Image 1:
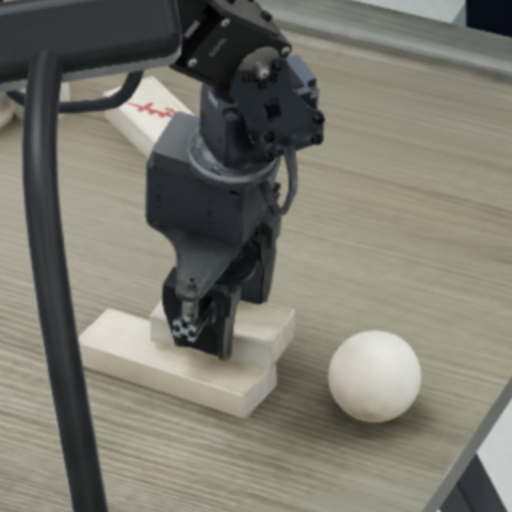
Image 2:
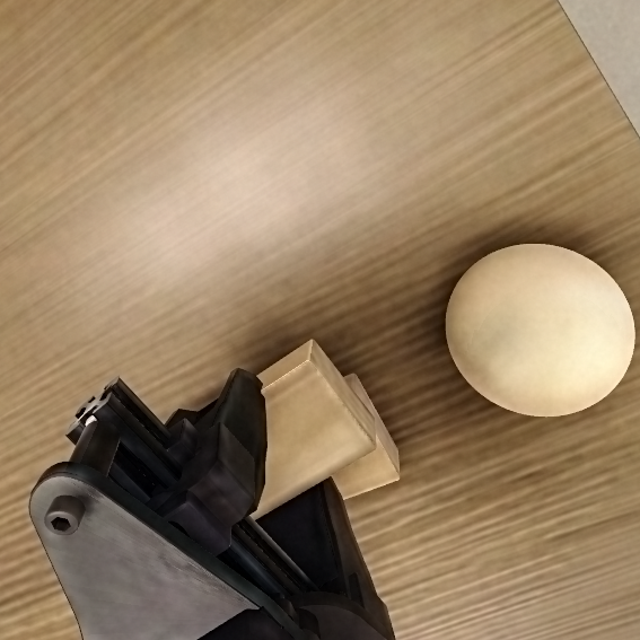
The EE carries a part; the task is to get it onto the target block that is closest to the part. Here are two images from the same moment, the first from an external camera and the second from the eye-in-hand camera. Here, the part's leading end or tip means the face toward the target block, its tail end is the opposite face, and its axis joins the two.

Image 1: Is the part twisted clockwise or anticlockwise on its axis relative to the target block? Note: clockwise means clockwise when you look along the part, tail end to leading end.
anticlockwise

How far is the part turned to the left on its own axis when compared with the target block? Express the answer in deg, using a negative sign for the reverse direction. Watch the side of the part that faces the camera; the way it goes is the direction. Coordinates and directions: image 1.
-8

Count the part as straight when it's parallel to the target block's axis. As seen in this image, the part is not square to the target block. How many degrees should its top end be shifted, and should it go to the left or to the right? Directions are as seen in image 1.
2 degrees, to the left

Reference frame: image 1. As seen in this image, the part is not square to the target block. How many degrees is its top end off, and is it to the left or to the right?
2 degrees, to the right

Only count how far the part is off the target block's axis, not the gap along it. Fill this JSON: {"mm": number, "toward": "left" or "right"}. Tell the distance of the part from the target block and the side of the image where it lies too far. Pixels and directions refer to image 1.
{"mm": 22.3, "toward": "right"}

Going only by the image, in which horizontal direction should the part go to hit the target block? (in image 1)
Leftward

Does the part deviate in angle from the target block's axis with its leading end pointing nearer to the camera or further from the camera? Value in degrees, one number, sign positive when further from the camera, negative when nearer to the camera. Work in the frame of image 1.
0

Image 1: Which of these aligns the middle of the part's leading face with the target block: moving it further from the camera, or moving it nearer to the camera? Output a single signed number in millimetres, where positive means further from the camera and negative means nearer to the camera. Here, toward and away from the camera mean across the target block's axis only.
-4.6
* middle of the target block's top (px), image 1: [174, 350]
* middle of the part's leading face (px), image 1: [222, 338]
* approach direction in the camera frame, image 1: [0.07, 0.80, 0.59]
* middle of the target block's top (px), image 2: [242, 489]
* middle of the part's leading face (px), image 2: [260, 432]
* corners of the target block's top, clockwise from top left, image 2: [100, 498], [353, 393], [403, 480], [148, 572]
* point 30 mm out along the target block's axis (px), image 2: [217, 568]
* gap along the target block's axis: 2.1 mm
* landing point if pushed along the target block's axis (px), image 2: [261, 427]
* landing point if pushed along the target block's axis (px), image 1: [222, 341]
